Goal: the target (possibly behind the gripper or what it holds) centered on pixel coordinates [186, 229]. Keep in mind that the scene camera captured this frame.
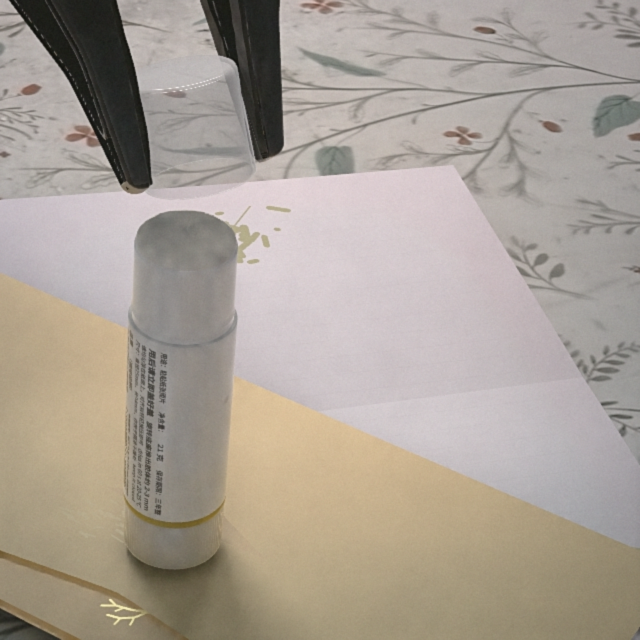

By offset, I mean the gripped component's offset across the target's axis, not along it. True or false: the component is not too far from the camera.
False
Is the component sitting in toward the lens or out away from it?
out
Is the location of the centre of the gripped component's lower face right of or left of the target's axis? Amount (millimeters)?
right, 2 mm
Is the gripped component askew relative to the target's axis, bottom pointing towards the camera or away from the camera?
towards
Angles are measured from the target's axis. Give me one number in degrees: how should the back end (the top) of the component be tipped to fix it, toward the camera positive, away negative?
+13°
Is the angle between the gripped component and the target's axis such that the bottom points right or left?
right
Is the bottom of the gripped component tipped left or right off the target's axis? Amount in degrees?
right, 13°
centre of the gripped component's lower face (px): x=199, y=178
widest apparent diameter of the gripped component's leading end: 115 px
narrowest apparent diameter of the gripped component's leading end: 37 px
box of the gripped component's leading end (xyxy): [143, 158, 256, 200]
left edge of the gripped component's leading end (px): x=143, y=187
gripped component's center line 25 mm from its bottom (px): x=180, y=73
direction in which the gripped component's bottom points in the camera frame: [0.15, 0.91, 0.40]
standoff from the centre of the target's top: 8 mm
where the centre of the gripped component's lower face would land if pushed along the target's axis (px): x=198, y=207
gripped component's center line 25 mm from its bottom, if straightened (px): x=204, y=81
